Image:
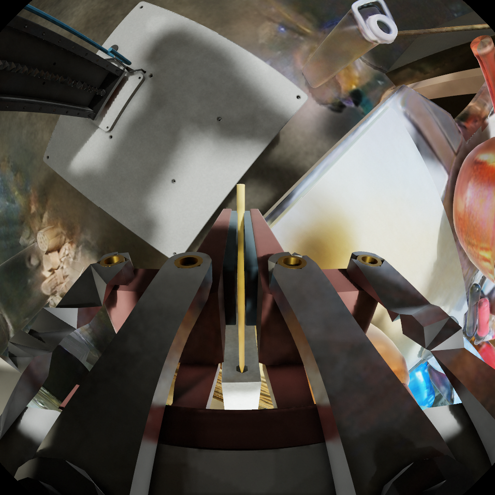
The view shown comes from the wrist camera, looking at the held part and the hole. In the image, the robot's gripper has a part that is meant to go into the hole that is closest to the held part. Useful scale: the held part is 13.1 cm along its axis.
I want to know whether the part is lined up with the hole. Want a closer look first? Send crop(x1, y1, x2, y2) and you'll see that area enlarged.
crop(180, 320, 280, 420)
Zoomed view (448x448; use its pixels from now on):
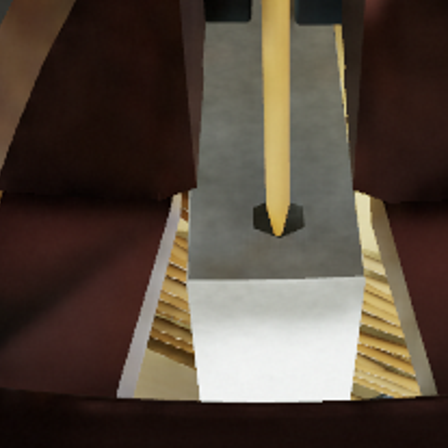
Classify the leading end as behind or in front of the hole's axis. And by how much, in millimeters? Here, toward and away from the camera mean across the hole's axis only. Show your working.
Leading end at [278, 232], hole at [278, 217]
Gap along the axis ≈ 2.4 mm
Pushed straight in, it lands at [278, 240]
Its miss has a component of 22.6 px toward the viewer
Scale that way ≈ 4.55 px/mm
Offset = 22.6 / 4.55 = 5.0 mm
Answer: in front, 5.0 mm
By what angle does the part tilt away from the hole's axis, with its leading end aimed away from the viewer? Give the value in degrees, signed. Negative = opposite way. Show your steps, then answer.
If it were straight, the part would be seen about 36° from end-on
It's seen about 36° from end-on
Its rear end leans 36 - 36 = 0°
Answer: 0
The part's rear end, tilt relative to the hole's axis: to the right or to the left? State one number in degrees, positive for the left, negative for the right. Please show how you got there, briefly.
Leading end at [278, 232]
30 mm back along its center line: [276, 115]
If it were straight, that would be at [279, 117]
The difference has a component of 2.5 px to the left
At about 6.79 px/mm, that's 2.5 / 6.79 = 0.4 mm
Its rear end leans asin(0.4 / 30) = 1° that way, so its leading end points to the right
Answer: 1
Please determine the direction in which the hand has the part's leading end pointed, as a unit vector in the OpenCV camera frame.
[-0.01, 0.92, 0.38]
